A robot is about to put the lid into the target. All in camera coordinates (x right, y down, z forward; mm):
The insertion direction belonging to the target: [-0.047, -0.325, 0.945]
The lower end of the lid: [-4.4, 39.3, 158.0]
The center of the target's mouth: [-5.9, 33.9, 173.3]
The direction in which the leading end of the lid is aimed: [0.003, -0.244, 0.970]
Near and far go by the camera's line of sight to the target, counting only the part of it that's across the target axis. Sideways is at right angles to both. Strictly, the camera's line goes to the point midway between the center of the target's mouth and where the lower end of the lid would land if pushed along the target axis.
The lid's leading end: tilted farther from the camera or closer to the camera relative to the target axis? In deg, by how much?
farther, 5°
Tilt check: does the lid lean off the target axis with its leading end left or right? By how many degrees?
right, 3°
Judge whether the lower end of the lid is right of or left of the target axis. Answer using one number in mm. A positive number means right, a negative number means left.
0.7
